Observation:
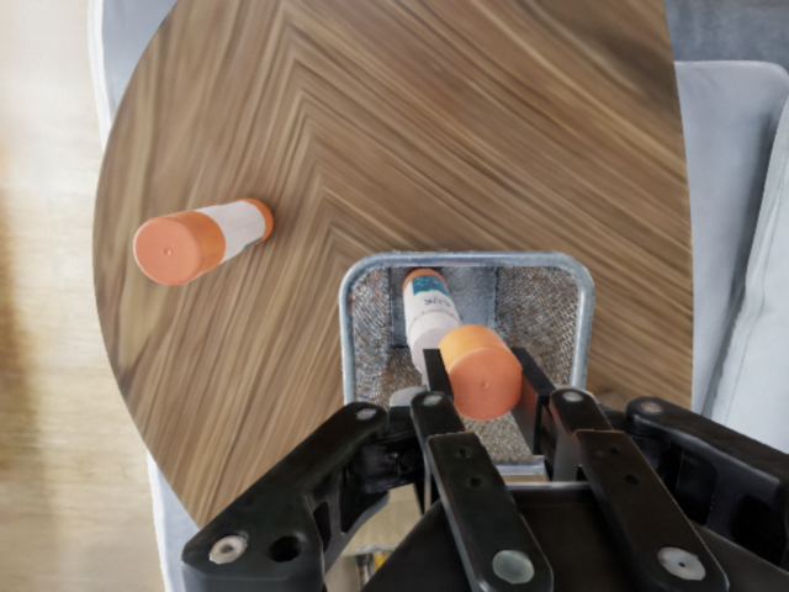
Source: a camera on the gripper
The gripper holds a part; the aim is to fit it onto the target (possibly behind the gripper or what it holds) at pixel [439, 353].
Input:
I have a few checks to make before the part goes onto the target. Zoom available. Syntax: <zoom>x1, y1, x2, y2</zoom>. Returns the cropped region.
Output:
<zoom>340, 260, 530, 450</zoom>
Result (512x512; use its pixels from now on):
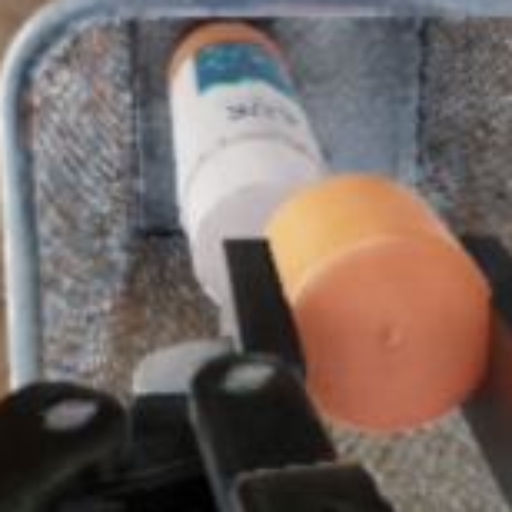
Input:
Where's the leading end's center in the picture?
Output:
[351, 265]
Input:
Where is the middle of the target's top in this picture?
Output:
[268, 252]
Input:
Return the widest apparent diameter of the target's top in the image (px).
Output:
153 px
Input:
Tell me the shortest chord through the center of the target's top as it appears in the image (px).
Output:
139 px
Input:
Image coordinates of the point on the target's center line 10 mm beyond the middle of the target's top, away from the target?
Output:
[275, 280]
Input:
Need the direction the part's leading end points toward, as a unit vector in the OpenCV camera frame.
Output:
[-0.02, -0.22, 0.98]
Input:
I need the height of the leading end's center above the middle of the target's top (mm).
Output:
15 mm
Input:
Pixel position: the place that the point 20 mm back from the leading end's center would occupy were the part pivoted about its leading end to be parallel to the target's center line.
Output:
[378, 332]
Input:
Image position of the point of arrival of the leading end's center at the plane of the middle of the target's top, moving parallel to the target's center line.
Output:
[335, 224]
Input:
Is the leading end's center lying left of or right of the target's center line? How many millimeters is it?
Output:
Right, 11 mm
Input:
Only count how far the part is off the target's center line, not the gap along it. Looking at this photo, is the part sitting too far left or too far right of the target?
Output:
It's sitting too far right.
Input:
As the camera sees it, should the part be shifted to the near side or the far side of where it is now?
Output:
the far side
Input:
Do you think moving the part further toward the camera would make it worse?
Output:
Yes
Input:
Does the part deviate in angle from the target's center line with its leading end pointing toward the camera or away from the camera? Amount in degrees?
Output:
Away, 3 degrees
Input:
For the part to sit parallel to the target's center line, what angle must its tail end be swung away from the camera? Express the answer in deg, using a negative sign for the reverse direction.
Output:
3
